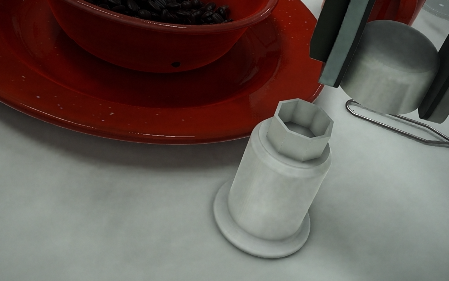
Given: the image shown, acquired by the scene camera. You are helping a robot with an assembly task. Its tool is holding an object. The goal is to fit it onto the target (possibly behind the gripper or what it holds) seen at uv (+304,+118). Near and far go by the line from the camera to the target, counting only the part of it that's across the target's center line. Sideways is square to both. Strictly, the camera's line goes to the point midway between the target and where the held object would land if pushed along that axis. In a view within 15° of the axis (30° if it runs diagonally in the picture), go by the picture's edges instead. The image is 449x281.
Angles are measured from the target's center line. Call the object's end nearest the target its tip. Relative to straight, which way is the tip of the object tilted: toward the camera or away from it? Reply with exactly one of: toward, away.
away
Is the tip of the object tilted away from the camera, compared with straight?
Yes
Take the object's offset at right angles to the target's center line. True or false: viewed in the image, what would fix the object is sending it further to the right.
False
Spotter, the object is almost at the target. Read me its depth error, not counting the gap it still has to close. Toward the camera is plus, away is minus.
+7.7 mm
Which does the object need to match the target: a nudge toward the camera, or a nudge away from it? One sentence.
It needs a nudge away from the camera.
